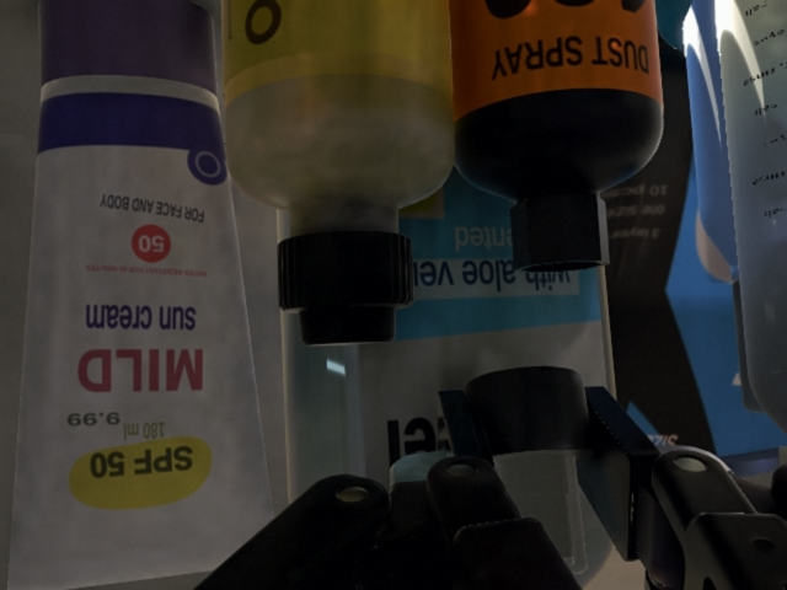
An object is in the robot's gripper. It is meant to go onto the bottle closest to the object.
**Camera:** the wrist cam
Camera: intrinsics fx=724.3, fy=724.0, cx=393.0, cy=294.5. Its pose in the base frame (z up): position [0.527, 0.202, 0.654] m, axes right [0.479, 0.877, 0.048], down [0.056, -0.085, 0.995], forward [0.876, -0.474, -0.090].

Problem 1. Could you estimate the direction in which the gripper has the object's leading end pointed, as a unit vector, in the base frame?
[0.24, -0.14, -0.96]
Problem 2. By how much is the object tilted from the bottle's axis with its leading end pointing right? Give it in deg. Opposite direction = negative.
-4
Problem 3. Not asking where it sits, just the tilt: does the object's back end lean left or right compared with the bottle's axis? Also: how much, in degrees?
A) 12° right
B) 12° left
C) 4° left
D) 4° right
D
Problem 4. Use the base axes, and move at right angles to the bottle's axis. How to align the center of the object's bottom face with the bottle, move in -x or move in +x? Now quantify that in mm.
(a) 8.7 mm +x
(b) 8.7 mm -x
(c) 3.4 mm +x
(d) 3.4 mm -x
c
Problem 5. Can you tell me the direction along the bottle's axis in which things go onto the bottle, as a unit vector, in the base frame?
[0.00, 0.00, -1.00]
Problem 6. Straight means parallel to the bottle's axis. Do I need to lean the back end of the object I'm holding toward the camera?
No.
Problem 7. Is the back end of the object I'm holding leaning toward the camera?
Yes.
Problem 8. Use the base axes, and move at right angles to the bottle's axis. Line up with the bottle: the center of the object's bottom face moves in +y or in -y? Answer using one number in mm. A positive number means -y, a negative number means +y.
-9.6
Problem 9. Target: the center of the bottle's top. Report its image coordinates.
[561, 267]
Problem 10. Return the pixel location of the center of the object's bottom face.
[522, 381]
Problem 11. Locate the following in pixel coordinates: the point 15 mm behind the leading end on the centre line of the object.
[530, 449]
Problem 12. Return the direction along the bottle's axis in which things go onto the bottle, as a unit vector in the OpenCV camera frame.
[-0.05, -0.99, 0.09]
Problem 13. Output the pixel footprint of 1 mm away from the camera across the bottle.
0.5
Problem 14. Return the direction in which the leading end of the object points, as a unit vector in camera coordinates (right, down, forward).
[-0.06, -0.93, 0.36]
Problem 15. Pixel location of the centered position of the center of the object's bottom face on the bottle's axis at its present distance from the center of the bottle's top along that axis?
[569, 379]
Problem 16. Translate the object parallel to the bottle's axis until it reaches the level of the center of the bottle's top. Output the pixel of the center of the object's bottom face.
[514, 270]
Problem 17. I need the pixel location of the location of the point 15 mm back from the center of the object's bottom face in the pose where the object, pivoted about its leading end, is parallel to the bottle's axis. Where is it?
[526, 449]
